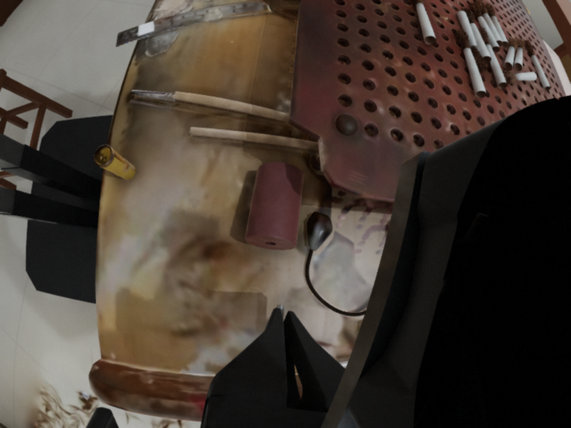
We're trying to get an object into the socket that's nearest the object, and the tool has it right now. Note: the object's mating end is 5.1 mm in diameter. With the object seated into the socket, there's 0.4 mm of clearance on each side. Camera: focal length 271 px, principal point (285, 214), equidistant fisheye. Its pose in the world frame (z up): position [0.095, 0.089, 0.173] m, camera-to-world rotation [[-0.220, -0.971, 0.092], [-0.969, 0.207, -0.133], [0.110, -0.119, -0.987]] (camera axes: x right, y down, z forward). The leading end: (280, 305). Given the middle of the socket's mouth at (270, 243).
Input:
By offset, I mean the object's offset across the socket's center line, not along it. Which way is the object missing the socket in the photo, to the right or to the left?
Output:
It's missing it to the right.
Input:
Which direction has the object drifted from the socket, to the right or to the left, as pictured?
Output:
It has drifted to the right.
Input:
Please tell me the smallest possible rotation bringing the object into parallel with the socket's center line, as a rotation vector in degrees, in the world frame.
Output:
[1, 3, -2]
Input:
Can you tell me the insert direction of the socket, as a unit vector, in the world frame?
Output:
[0.91, -0.35, -0.23]
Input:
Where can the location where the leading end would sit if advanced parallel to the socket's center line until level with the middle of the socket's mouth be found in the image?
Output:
(287, 248)
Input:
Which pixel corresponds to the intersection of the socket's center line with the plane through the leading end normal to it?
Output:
(262, 302)
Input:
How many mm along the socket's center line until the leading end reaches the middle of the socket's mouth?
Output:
31.9 mm
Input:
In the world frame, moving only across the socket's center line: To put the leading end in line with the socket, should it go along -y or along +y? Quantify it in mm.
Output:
+y, 9.1 mm
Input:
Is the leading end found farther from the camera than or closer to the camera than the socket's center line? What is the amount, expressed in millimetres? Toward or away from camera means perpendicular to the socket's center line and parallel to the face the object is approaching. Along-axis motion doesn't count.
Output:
farther, 7.2 mm
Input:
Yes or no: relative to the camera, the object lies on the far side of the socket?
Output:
Yes
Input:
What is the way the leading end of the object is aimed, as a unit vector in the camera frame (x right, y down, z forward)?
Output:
[0.09, -0.95, 0.31]
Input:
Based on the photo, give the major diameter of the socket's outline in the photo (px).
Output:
11 px
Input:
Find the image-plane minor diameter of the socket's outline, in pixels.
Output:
3 px
